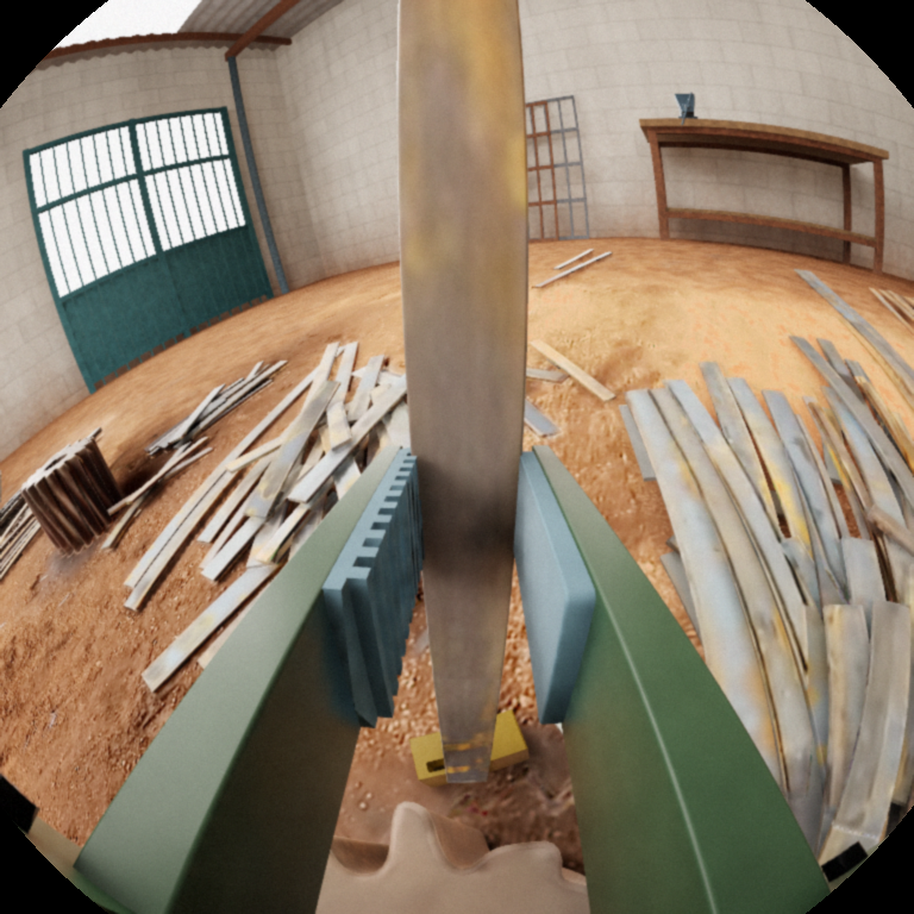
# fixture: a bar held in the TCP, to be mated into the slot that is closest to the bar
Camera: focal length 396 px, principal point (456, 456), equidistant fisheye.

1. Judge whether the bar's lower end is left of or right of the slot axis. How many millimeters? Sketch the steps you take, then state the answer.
Leading end at (467, 777), slot at (445, 763)
Gap along the axis ≈ 7.2 mm
Pushed straight in, it lands at (469, 779)
Its miss has a component of 23.6 px right
Scale that way ≈ 1.8 px/mm
Offset = 23.6 / 1.8 = 13.1 mm
Final answer: right, 13.1 mm
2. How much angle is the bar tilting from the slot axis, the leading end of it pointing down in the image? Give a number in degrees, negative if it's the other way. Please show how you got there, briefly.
Leading end at (467, 777)
50 mm back along its center line: (467, 745)
If it were straight, that would be at (448, 759)
The difference has a component of 13.3 px up in the image
At about 2.09 px/mm, that's 13.3 / 2.09 = 6.4 mm
Its tail end leans asin(6.4 / 50) = 7° that way, so its leading end points down in the image
Final answer: 7
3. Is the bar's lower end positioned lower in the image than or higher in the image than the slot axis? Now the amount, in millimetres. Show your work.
Leading end at (467, 777), slot at (445, 763)
Gap along the axis ≈ 7.2 mm
Pushed straight in, it lands at (469, 779)
Its miss has a component of 17.2 px down in the image
Scale that way ≈ 1.61 px/mm
Offset = 17.2 / 1.61 = 10.7 mm
Final answer: lower, 10.7 mm
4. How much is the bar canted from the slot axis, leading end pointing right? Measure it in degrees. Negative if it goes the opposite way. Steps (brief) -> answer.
Leading end at (467, 777)
50 mm back along its center line: (467, 745)
If it were straight, that would be at (448, 759)
The difference has a component of 18.7 px right
At about 2.33 px/mm, that's 18.7 / 2.33 = 8.0 mm
Its tail end leans asin(8.0 / 50) = 9° that way, so its leading end points left
Final answer: -9
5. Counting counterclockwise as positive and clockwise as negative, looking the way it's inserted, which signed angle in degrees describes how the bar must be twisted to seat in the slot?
13°
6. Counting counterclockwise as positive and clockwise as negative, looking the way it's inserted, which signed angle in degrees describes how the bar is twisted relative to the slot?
-13°
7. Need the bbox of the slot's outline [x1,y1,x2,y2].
[425, 752, 465, 772]
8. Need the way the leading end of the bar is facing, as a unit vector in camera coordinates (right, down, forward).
[0.02, 0.90, 0.44]
